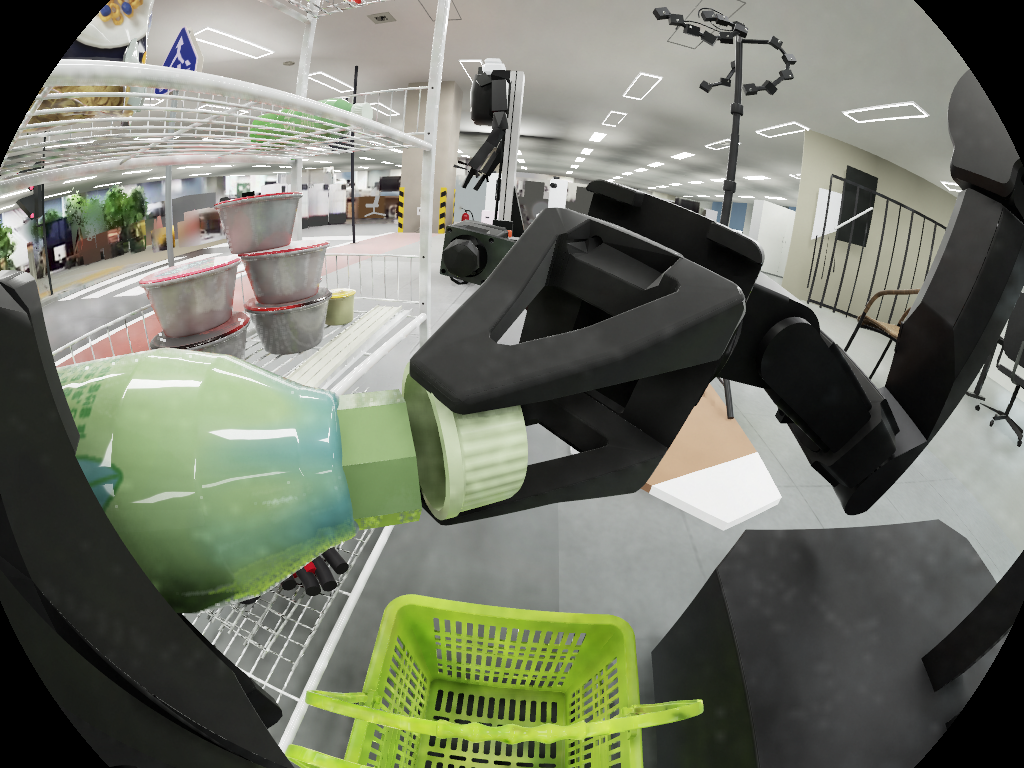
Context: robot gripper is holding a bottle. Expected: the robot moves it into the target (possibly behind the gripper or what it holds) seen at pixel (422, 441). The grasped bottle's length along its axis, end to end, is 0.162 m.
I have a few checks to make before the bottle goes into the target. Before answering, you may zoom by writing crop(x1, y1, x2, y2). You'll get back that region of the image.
crop(0, 178, 590, 768)
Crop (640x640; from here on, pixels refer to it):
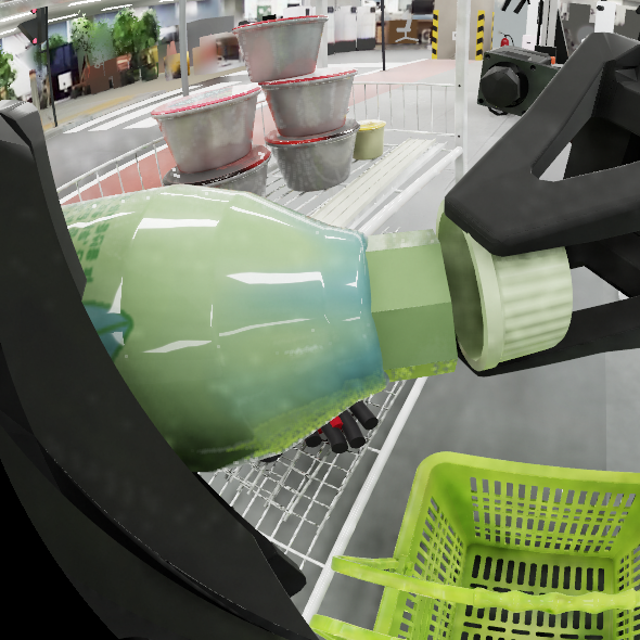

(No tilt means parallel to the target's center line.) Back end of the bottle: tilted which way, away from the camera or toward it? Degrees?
Away from the camera, 5°

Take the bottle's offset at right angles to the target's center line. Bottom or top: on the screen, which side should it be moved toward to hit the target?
top

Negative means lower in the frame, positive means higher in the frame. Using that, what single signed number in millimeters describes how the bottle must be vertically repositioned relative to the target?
+2 mm

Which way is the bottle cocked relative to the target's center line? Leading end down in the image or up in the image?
Down

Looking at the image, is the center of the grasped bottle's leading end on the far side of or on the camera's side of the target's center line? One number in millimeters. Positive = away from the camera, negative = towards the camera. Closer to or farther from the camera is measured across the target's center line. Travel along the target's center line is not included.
1

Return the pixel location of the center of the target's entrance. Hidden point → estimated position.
[458, 285]

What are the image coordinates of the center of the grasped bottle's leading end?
[442, 300]

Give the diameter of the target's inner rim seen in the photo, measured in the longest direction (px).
154

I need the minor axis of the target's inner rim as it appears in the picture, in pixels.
34

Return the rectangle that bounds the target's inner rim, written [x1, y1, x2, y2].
[438, 209, 484, 360]

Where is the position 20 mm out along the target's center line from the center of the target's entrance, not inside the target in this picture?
[351, 306]

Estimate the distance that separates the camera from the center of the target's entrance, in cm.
7.7 cm

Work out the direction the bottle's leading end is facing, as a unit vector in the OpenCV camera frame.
[0.92, -0.10, 0.38]

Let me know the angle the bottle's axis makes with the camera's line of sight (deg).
85

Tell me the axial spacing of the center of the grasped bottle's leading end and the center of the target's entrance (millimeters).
3

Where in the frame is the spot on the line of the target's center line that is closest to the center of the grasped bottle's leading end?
[441, 289]

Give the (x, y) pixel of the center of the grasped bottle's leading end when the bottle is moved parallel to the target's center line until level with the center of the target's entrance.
[459, 297]
